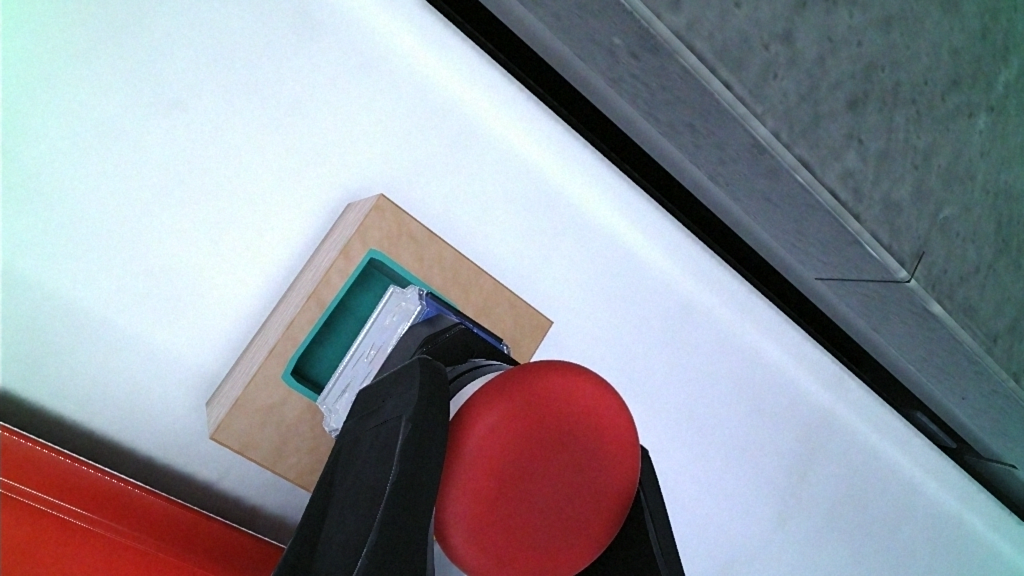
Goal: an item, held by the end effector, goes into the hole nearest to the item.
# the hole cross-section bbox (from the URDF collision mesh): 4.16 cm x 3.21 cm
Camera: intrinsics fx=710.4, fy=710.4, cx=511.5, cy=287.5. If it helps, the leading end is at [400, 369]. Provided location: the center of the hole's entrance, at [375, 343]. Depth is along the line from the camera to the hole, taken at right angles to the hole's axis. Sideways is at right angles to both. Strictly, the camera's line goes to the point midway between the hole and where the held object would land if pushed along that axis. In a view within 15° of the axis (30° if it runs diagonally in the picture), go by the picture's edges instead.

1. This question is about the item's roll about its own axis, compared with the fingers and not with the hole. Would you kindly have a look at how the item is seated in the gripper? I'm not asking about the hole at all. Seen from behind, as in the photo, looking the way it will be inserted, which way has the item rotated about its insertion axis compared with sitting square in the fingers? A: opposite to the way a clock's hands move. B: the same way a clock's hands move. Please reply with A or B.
B
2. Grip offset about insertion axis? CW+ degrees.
+6°
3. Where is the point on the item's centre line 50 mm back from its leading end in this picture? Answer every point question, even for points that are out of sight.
[486, 436]
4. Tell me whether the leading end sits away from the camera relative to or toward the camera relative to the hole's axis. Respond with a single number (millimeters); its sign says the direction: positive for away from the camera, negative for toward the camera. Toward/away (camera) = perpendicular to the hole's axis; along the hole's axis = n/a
0
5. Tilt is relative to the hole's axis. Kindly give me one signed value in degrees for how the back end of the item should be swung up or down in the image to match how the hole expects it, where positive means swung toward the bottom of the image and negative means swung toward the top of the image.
-4°
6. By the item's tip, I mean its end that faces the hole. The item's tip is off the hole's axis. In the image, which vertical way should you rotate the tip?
Down
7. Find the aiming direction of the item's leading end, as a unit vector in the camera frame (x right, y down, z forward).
[-0.46, -0.15, 0.88]
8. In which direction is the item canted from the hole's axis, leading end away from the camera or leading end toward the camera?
toward
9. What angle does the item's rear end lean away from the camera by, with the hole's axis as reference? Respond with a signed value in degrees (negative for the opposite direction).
6
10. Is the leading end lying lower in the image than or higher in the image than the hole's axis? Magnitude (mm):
lower, 3 mm
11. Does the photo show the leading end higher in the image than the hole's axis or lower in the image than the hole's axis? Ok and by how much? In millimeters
lower, 3 mm
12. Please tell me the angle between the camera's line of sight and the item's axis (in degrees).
24°
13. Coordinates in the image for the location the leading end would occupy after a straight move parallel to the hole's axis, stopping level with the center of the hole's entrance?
[369, 352]
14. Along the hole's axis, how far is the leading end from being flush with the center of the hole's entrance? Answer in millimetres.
34 mm
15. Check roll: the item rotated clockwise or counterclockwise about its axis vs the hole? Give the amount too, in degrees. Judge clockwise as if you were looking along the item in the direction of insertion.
counterclockwise, 3°
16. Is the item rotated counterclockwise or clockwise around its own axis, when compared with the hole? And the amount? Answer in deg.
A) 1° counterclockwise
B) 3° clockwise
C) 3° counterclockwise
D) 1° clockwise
C
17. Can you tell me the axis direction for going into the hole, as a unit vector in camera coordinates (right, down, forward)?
[-0.41, -0.04, 0.91]
